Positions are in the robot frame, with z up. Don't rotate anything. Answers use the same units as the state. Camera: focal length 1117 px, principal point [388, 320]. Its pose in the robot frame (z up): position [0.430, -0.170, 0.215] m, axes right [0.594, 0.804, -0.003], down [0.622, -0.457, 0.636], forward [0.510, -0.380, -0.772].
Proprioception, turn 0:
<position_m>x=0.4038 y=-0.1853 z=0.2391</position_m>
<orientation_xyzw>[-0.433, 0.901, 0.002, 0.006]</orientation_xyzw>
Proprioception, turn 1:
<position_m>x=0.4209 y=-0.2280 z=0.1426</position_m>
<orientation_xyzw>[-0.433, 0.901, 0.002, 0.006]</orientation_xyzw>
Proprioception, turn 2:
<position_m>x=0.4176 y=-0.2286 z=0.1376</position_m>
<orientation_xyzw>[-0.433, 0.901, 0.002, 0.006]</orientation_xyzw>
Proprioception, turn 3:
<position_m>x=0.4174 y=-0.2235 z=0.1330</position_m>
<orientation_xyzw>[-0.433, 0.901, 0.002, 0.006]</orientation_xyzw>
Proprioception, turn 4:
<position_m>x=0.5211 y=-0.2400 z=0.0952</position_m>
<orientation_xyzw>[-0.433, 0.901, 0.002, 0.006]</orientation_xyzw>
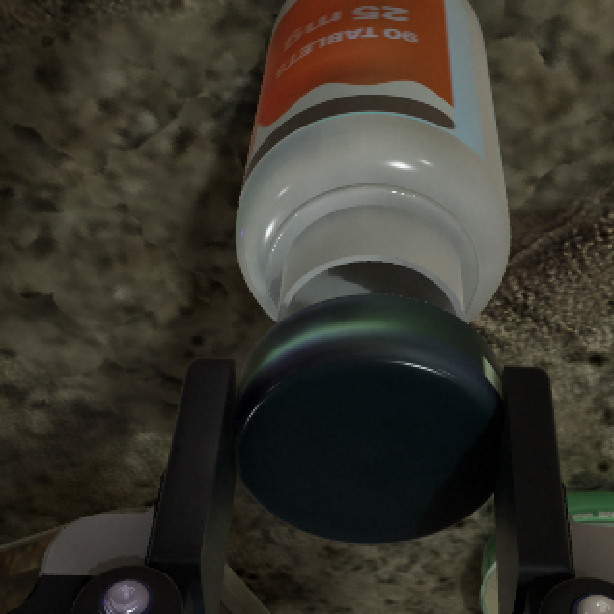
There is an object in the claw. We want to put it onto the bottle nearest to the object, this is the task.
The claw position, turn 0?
x=0.4038 y=-0.1853 z=0.2391
